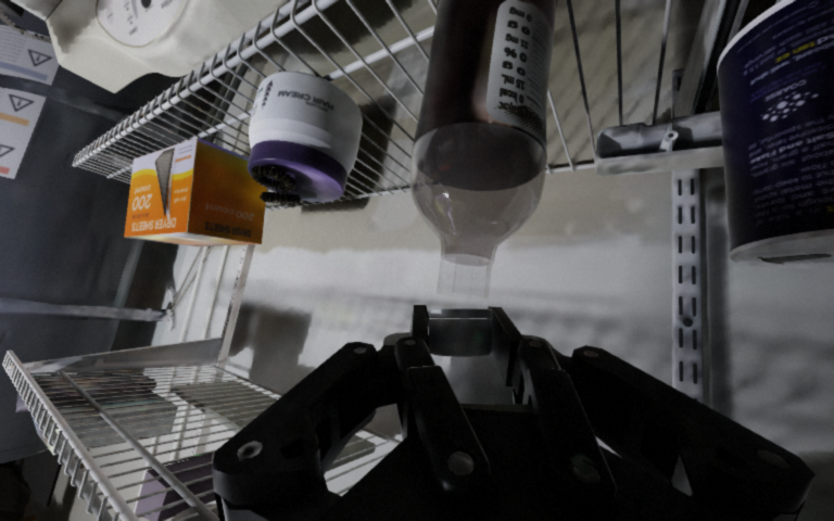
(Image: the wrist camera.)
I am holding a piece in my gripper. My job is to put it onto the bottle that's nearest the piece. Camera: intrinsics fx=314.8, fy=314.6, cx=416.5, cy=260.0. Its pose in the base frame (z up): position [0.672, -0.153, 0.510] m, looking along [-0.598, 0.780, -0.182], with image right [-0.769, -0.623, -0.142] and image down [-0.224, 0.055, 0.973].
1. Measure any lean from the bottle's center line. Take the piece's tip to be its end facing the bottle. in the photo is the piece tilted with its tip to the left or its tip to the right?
left

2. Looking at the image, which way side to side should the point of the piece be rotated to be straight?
Right

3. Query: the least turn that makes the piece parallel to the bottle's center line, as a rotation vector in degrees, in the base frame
[-5, 6, 0]

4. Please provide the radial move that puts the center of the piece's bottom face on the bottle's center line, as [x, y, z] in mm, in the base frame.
[-0.4, 0.0, 0.0]

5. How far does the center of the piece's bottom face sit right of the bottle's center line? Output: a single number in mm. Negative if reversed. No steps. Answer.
-0.2

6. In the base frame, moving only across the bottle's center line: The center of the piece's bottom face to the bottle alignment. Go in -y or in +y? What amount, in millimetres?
0.0 mm

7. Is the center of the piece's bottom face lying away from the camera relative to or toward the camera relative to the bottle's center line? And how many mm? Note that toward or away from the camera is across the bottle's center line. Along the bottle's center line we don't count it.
Can't tell exactly from this view: probably between 9.0 mm toward and 16.0 mm away. I'd look again from closer, or from another side.
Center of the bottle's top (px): (462, 296)
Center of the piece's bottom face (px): (459, 309)
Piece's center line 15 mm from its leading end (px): (460, 341)
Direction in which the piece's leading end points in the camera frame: [0.01, -0.98, 0.19]

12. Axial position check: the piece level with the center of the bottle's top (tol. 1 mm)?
No
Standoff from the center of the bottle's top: 6.7 mm
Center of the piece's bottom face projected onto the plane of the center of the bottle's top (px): (461, 296)
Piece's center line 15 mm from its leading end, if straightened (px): (456, 341)
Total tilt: 8 degrees
